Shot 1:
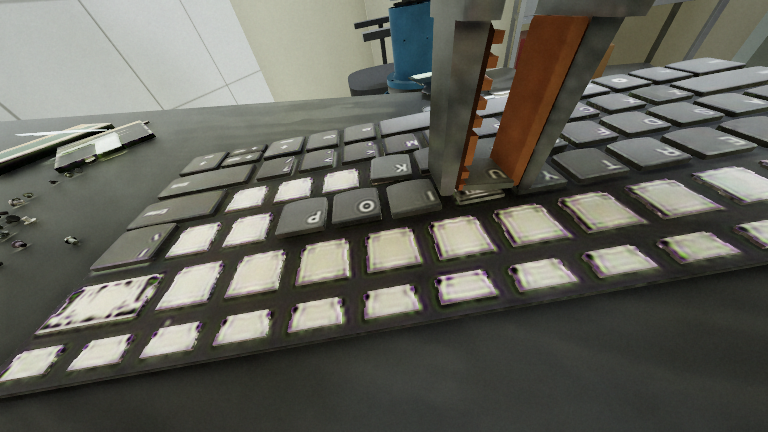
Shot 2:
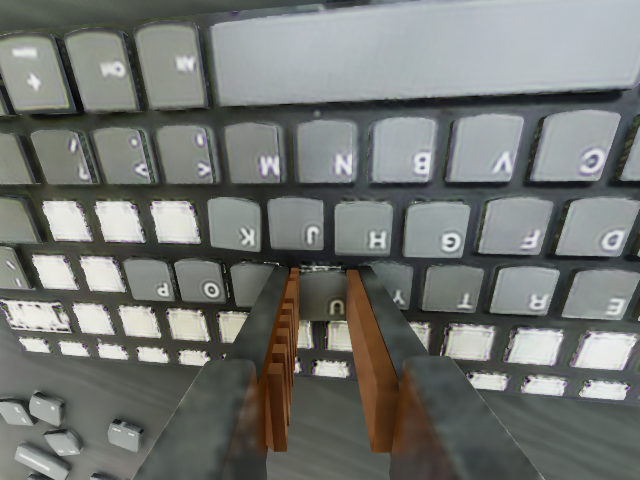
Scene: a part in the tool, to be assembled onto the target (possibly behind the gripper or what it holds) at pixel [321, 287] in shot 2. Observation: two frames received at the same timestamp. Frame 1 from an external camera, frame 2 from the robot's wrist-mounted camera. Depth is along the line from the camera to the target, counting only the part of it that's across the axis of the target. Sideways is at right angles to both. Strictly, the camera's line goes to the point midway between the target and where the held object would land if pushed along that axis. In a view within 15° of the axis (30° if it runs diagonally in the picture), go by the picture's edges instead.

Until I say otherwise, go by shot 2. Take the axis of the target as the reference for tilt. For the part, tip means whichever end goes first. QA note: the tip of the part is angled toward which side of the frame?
Left
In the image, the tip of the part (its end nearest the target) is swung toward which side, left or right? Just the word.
left
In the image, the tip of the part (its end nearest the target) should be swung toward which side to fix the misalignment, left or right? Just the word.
right
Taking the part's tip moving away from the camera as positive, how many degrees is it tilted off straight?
3°
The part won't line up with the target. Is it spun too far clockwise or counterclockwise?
It's spun 2° too far clockwise.
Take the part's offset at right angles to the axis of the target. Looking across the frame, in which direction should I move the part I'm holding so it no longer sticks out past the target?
To the left.
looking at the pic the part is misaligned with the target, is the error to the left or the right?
to the right
